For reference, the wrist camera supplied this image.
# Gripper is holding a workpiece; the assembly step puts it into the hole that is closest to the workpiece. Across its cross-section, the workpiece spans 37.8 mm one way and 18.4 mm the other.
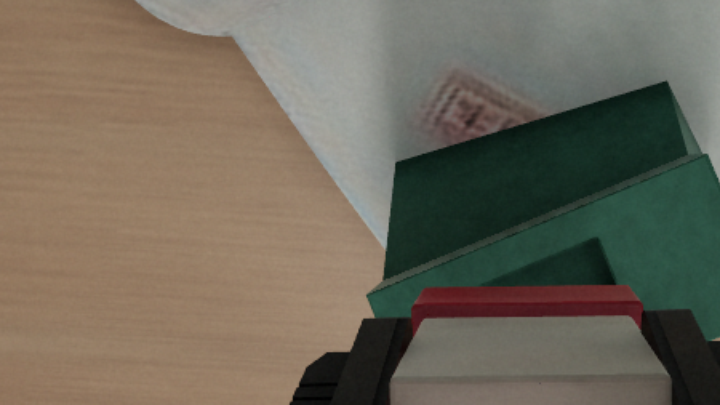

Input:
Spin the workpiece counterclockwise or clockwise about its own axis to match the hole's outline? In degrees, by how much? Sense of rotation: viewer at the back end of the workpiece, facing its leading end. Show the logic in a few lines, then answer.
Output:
Across its leading end, its midline runs from (423, 337) to (631, 335)
Matched to the hole, that would run from (430, 376) to (623, 296)
So it's rolled about 22° clockwise
=> Counterclockwise, 22°
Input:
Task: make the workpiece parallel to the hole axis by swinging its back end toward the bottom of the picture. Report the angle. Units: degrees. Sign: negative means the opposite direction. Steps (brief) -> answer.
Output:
Leading end at (526, 336)
30 mm back along its center line: (528, 372)
If it were straight, that would be at (527, 368)
The difference has a component of 3.8 px toward the bottom of the picture
At about 6.58 px/mm, that's 3.8 / 6.58 = 0.6 mm
Its back end leans asin(0.6 / 30) = 1° that way, so its leading end points toward the top of the picture
=> -1
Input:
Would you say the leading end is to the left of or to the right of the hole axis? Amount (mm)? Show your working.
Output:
Leading end at (526, 336), hole at (526, 323)
Gap along the axis ≈ 31.1 mm
Pushed straight in, it lands at (526, 312)
Its miss has a component of 0.4 px left
Scale that way ≈ 4.74 px/mm
Offset = 0.4 / 4.74 = 0.1 mm
=> Left, 0.1 mm
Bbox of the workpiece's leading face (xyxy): [422, 284, 632, 388]
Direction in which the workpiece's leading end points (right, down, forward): [0.02, 0.02, 1.00]
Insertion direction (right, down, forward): [0.02, 0.04, 1.00]
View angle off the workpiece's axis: 10°
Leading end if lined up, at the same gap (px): (527, 349)
